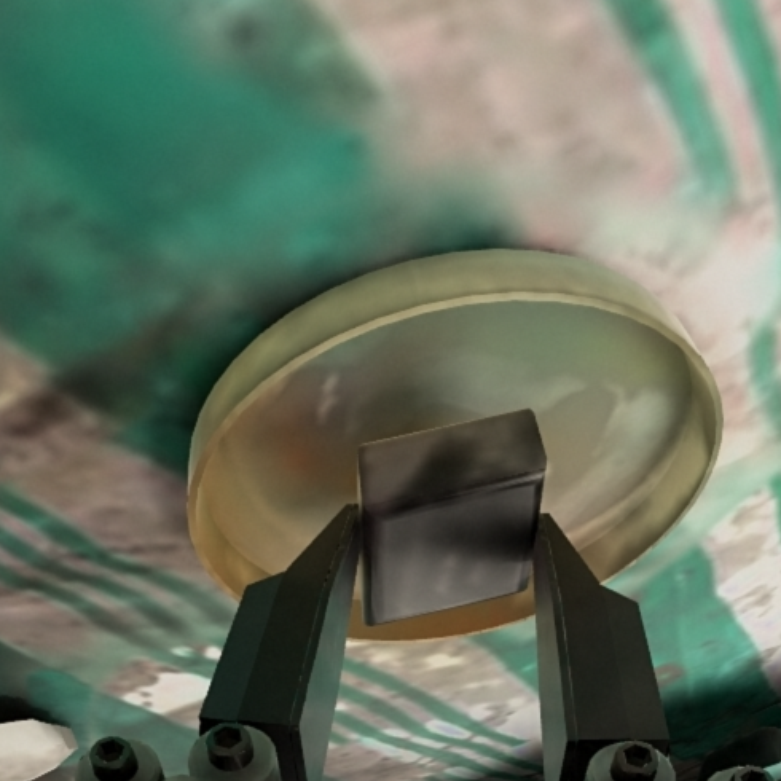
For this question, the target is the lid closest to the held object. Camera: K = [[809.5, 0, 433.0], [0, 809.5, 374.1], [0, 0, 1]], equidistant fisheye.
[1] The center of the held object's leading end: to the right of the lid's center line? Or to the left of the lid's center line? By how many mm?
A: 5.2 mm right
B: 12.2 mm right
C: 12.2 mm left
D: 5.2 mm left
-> D

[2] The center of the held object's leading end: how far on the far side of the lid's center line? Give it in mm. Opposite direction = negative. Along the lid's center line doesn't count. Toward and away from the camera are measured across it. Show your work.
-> Leading end at [435, 492], lid at [467, 510]
Gap along the axis ≈ 2.9 mm
Pushed straight in, it lands at [432, 480]
Its miss has a component of 37.8 px nearer to the camera
Scale that way ≈ 3.01 px/mm
Offset = 37.8 / 3.01 = 12.6 mm
=> -12.6

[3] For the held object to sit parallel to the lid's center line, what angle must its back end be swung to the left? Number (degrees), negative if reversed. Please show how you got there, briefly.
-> Leading end at [435, 492]
10 mm back along its center line: [442, 536]
If it were straight, that would be at [445, 536]
The difference has a component of 3.1 px to the left
At about 5.6 px/mm, that's 3.1 / 5.6 = 0.6 mm
Its back end leans asin(0.6 / 10) = 3° that way, so its leading end points to the right
=> -3

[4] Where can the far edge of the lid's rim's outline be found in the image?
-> [494, 625]

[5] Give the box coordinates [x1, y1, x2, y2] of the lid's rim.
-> [197, 300, 715, 638]

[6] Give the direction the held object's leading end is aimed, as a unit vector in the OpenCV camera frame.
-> [-0.13, -0.70, 0.70]

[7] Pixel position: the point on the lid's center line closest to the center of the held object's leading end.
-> [470, 522]

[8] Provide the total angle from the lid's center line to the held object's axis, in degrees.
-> 3
